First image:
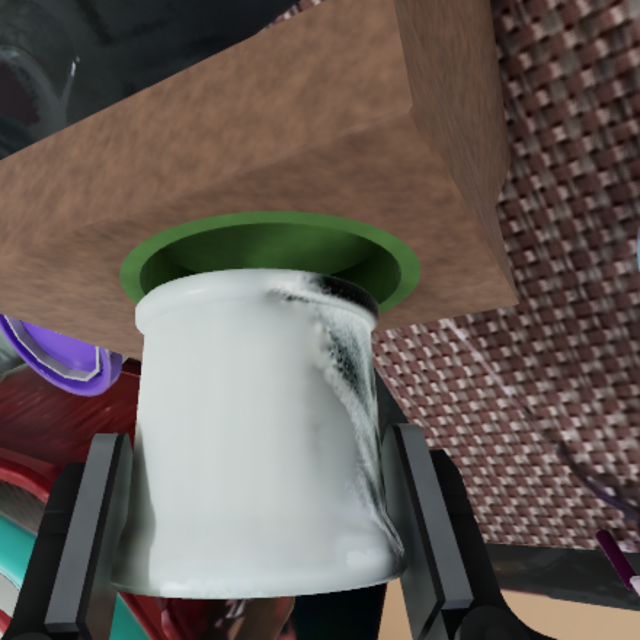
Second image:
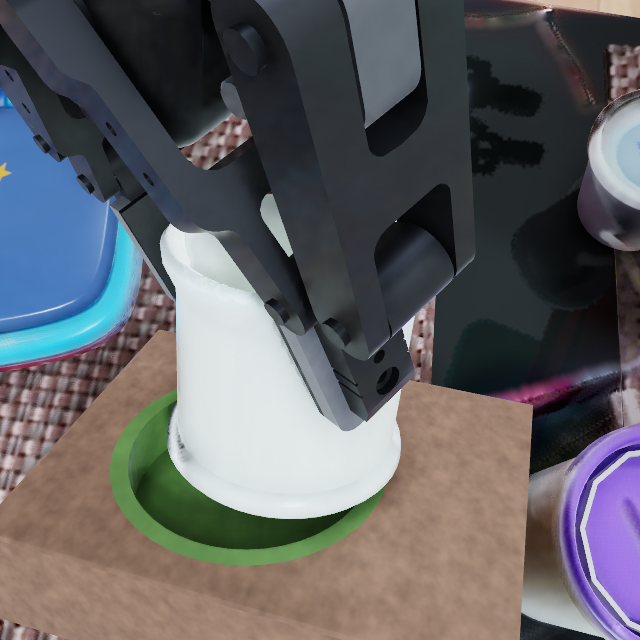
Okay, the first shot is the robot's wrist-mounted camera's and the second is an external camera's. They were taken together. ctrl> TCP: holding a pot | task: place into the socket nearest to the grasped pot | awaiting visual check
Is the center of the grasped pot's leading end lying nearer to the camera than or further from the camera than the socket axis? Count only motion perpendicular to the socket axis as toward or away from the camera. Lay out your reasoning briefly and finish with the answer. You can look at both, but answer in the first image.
The first image: leading end at (258, 310), socket at (270, 287)
The second image: leading end at (284, 438), socket at (251, 453)
Let g be the gap along the axis, d the offset away from the first image's camera, and s the offset to the right in the first image
s ≈ -3.4 mm
In the first image it looks 6.2 mm out along the axis: 0.92 g + 0.4 d + 0.01 s = 6.2
In the second image it looks 9.3 mm across the axis (right is positive): 0.8 d - 0.6 s = 9.3
Solving: g = 2.8 mm, d = 9.1 mm
Final answer: Further

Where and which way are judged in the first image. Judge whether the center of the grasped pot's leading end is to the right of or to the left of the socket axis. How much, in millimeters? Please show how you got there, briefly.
Leading end at (258, 310), socket at (270, 287)
Gap along the axis ≈ 2.7 mm
Pushed straight in, it lands at (258, 300)
Its miss has a component of 12.5 px to the left
Scale that way ≈ 3.73 px/mm
Offset = 12.5 / 3.73 = 3.4 mm
Final answer: 3.4 mm left

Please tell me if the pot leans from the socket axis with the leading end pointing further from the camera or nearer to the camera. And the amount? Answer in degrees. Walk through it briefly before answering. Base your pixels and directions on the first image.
If it were straight, the pot would be seen about 69° from end-on
It's seen about 73° from end-on
Its tail end leans 73 - 69 = 4° further from the camera, so its leading end points nearer to the camera
Final answer: 4° nearer

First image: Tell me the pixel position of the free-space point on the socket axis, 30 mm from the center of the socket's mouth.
(272, 405)

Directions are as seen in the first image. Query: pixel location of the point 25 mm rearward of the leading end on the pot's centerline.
(258, 405)

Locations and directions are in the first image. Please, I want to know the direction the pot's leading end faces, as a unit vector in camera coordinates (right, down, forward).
[-0.02, -0.90, 0.43]

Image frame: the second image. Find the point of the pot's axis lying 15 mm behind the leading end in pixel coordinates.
(288, 395)

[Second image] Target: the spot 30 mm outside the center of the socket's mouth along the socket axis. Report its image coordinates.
(250, 366)

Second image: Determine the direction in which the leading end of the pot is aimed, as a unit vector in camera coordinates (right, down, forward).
[-0.09, 0.87, 0.49]

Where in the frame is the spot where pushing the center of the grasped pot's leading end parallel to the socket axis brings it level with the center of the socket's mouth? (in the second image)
(284, 446)

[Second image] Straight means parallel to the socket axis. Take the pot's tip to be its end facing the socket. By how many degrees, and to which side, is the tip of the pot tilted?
3° to the left

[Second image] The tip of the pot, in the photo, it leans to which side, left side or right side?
left
